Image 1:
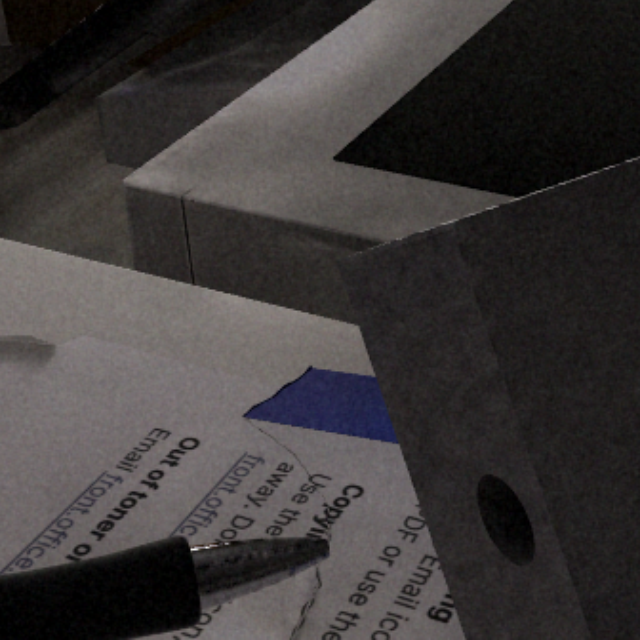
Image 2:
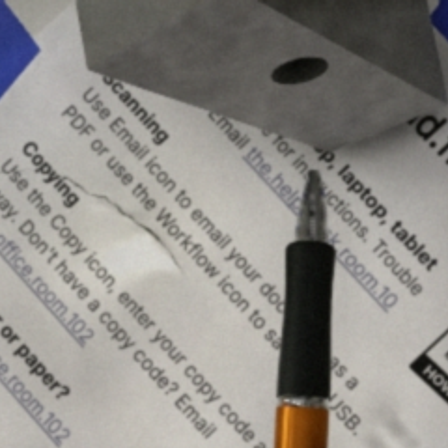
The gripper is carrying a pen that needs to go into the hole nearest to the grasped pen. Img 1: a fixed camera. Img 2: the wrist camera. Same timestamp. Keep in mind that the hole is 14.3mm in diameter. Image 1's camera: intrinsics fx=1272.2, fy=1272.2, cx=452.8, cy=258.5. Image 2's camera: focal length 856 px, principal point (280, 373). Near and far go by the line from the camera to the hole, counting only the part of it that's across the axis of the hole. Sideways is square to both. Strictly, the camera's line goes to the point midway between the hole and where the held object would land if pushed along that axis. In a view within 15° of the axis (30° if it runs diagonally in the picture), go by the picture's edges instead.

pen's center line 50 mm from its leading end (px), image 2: (303, 384)
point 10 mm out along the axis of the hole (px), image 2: (307, 110)

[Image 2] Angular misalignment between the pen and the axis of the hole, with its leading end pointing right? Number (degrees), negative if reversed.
13.5

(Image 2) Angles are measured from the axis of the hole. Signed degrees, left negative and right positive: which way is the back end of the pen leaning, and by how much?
-13.5°
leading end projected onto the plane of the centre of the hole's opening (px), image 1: (498, 468)
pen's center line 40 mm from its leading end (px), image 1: (14, 620)
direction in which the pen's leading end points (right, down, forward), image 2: [0.05, -0.99, 0.12]
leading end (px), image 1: (327, 547)
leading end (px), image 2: (314, 171)
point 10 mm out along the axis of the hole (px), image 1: (448, 547)

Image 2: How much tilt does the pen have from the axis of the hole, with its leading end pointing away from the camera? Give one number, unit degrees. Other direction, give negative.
3.6

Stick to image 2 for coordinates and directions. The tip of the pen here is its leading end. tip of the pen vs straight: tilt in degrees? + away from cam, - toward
+3.6°
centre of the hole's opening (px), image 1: (505, 520)
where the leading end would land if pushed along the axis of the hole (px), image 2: (292, 57)
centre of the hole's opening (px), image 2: (299, 71)

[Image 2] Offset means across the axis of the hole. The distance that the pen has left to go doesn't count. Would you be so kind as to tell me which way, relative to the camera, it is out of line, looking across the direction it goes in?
Toward the camera

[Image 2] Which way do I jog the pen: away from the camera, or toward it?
away
